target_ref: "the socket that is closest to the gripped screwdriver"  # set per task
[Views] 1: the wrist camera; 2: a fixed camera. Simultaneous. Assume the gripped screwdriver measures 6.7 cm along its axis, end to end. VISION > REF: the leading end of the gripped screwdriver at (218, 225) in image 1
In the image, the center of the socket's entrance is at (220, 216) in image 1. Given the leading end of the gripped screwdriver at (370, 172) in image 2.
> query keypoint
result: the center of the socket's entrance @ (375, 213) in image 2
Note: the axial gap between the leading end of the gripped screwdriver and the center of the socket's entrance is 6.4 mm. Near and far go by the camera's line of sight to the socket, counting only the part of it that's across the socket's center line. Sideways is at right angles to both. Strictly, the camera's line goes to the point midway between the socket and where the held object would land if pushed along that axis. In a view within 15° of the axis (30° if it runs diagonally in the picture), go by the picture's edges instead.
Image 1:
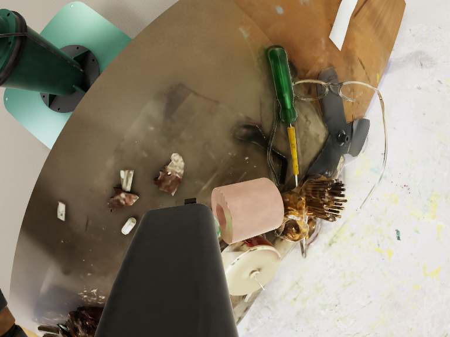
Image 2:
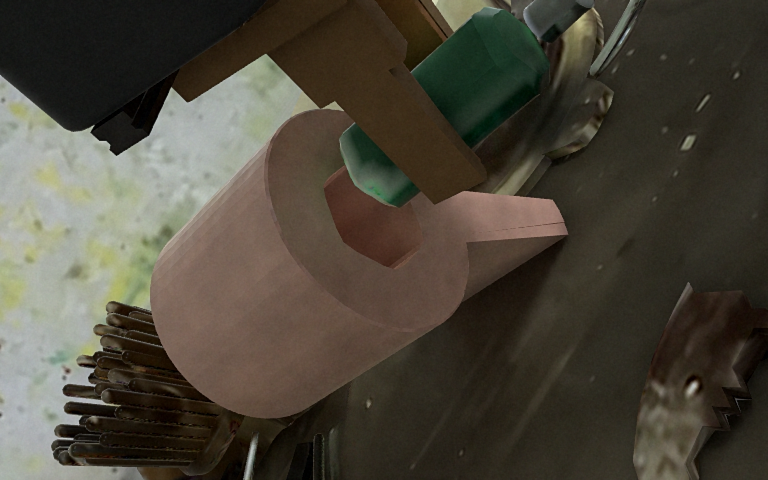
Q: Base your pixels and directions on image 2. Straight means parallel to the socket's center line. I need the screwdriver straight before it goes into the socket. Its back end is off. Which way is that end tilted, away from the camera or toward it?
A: Away from the camera.
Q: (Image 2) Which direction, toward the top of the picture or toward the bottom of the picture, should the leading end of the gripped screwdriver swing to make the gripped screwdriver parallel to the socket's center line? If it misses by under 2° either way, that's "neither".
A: neither
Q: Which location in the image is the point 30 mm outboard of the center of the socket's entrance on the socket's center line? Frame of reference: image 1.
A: (193, 223)
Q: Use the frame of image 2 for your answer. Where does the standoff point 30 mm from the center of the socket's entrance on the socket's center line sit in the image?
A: (455, 148)
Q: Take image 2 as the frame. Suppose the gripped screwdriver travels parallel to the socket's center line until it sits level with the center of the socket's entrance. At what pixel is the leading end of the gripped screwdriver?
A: (355, 185)
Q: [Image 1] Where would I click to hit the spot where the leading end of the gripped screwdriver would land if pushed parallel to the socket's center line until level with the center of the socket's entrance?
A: (223, 223)
